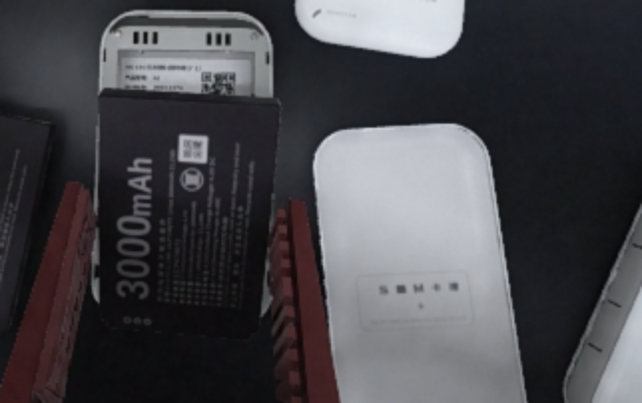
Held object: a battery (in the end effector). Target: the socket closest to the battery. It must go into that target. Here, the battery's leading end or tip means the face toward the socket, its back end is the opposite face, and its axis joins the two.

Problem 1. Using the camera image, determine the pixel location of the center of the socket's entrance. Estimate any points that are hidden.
(183, 160)
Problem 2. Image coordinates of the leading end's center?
(183, 211)
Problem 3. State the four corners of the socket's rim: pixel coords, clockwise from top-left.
(116, 48), (255, 50), (256, 282), (107, 276)
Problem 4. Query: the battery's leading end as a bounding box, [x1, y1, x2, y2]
[101, 86, 278, 323]
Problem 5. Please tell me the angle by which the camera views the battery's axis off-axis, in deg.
35
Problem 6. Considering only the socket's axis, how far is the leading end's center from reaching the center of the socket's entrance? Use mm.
Unclear when looking along the axis: about 14 to 32 mm. A look from the side would help.
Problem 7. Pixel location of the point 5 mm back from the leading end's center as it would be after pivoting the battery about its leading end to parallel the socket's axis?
(183, 215)
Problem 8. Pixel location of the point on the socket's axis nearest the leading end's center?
(182, 172)
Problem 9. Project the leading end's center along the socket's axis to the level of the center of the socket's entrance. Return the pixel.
(184, 194)
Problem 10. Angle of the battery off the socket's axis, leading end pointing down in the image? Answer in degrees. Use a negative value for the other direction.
-22
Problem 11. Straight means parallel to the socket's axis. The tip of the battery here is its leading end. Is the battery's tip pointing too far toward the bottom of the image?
No
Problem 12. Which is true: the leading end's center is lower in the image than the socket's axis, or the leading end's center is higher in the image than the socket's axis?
lower
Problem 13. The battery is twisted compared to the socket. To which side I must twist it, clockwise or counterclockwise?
Counterclockwise
